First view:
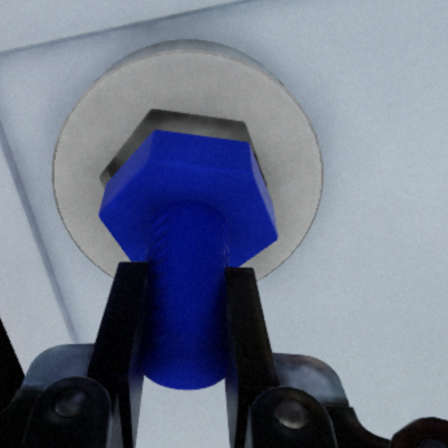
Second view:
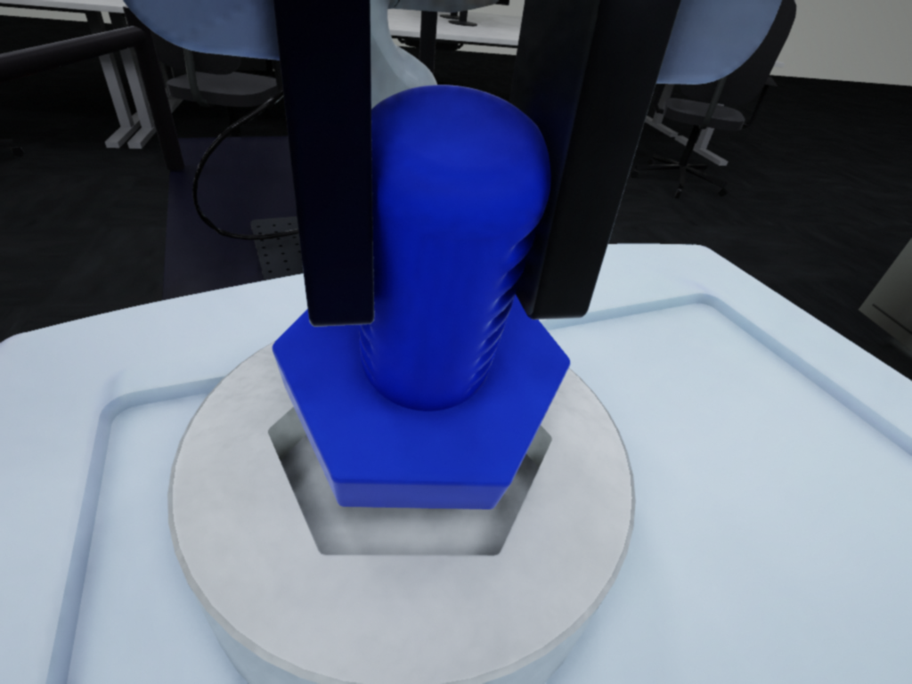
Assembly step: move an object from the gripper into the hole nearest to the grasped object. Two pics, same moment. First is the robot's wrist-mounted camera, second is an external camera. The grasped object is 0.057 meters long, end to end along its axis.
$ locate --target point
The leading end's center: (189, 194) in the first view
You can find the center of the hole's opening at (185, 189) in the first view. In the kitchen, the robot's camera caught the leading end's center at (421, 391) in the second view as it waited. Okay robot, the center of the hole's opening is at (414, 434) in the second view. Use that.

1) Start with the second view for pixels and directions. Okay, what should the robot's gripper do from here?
Swing the object's back end 17° further from the camera, pivoting on its leading end. Shift the object 0.0029 m nearer to the camera. Then guide it straight in.
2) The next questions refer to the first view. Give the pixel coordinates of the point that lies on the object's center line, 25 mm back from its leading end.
(187, 258)
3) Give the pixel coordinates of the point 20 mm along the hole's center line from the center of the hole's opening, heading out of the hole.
(185, 218)
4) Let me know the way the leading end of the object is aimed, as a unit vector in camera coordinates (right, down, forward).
[0.07, -0.65, 0.76]
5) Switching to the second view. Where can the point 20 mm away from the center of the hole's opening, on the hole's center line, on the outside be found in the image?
(418, 360)
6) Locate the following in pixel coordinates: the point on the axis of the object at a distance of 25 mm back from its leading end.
(431, 314)
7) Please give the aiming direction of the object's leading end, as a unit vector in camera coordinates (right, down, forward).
[-0.12, 0.56, 0.82]
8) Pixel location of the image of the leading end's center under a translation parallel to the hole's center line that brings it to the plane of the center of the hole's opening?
(418, 423)
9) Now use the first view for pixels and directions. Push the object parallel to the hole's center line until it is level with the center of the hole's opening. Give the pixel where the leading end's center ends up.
(189, 182)
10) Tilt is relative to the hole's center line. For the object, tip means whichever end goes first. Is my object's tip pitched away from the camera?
No.
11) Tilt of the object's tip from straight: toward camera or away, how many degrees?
Toward, 17°
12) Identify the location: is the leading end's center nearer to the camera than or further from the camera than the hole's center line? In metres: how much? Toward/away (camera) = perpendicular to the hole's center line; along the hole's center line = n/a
nearer, 0.0027 m
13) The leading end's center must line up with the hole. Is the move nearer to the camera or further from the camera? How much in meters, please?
further, 0.0027 m
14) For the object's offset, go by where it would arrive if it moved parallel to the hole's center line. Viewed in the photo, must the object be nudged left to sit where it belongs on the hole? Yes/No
Yes
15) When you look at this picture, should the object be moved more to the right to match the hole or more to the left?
left
